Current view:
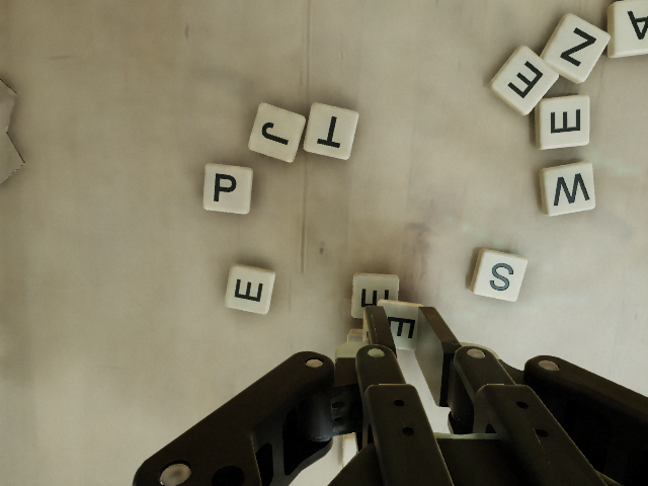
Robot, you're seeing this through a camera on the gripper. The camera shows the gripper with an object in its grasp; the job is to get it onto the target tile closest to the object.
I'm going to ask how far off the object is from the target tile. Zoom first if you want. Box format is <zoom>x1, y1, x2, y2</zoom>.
<zoom>320, 260, 470, 410</zoom>
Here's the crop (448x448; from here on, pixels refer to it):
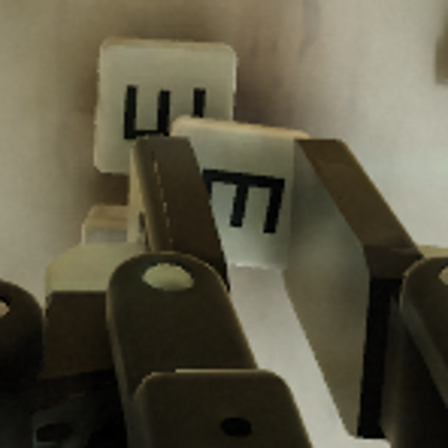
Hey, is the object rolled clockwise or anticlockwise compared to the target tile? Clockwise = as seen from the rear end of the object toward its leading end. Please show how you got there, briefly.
Across its leading end, its midline runs from (162, 179) to (299, 196)
Matched to the target tile, that would run from (162, 184) to (300, 191)
So it's rolled about 5° clockwise
=> Clockwise
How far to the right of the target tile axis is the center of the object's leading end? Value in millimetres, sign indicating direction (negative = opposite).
5.3
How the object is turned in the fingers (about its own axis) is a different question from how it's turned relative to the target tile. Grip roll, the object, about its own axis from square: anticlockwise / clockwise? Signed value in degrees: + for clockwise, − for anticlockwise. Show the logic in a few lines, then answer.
Across its leading end, its midline runs from (162, 179) to (299, 196)
Square in the fingers, that would run from (161, 186) to (300, 189)
So it's rolled about 6° clockwise
=> 6
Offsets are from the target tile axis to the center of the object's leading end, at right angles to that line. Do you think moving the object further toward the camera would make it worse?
No
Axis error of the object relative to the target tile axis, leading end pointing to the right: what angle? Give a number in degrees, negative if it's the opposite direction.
-1
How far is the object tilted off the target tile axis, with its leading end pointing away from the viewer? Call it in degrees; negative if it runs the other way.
-2
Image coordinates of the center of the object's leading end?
(231, 187)
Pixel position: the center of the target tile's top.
(165, 113)
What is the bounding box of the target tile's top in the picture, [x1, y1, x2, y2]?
[93, 42, 239, 182]
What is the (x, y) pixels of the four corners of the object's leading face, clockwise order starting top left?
(173, 113), (311, 131), (287, 260), (152, 243)
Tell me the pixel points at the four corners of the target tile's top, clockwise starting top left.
(101, 42), (239, 50), (228, 182), (93, 174)
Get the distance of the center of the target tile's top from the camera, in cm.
17.6 cm
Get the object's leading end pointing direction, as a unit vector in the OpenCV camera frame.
[0.00, -0.19, 0.98]
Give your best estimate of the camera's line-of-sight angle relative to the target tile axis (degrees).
18°
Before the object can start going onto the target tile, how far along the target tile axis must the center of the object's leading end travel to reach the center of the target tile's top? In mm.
4.7 mm
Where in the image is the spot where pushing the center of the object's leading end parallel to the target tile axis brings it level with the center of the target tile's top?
(226, 176)
